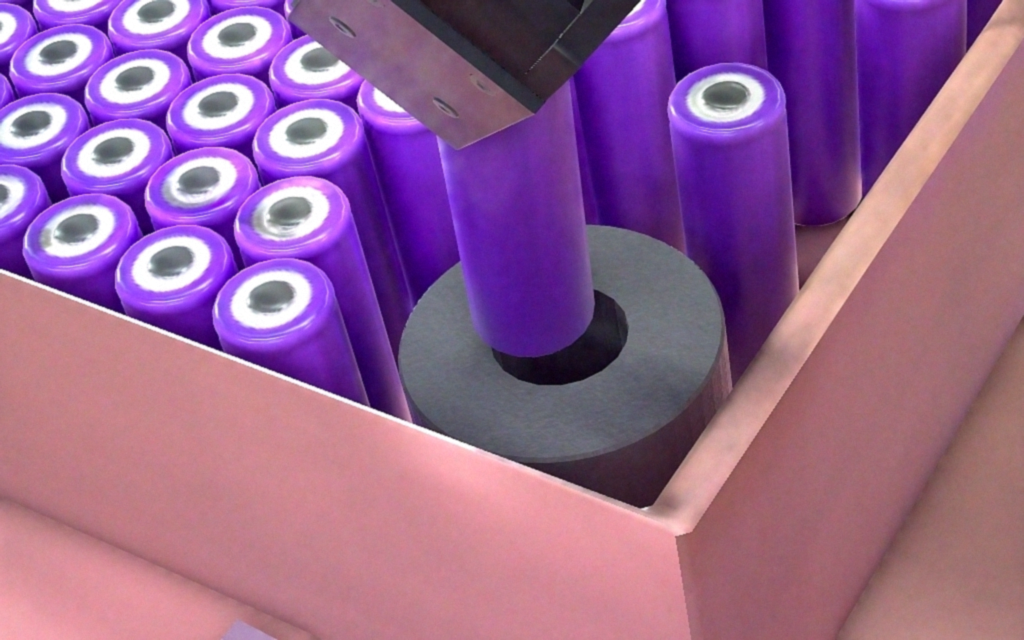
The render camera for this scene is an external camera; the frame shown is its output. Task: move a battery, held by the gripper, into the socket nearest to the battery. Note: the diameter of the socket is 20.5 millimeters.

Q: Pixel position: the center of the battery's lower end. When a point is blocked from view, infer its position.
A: [533, 312]
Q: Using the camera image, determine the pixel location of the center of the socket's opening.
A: [559, 334]
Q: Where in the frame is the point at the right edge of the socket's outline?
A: [628, 320]
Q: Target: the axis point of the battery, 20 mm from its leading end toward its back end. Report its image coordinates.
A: [519, 220]
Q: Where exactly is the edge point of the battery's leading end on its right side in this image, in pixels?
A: [594, 301]
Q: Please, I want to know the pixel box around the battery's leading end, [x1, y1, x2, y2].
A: [472, 266, 594, 361]
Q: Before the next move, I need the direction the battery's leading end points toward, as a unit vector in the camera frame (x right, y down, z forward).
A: [0.11, 0.63, 0.77]
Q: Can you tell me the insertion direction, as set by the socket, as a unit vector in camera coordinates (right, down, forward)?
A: [0.16, 0.70, 0.70]
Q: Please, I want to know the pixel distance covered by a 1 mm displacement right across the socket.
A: 6.7
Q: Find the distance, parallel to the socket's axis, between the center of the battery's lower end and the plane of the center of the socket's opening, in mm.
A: 6 mm
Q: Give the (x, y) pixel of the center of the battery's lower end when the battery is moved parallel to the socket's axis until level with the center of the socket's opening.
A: [539, 342]
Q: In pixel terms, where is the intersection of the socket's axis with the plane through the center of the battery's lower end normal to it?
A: [553, 304]
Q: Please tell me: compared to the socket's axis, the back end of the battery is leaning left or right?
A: Right
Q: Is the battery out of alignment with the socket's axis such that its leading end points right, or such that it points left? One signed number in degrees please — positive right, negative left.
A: -2
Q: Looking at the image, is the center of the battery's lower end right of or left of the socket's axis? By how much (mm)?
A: 3 mm left
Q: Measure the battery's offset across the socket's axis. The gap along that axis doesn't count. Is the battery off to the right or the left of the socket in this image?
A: The left
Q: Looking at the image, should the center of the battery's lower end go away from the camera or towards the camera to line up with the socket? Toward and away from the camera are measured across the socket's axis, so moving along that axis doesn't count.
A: Away
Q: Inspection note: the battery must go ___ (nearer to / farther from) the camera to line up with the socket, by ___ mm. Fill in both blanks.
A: Farther from, 1 mm
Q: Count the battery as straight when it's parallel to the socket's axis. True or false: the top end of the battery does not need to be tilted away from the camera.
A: False
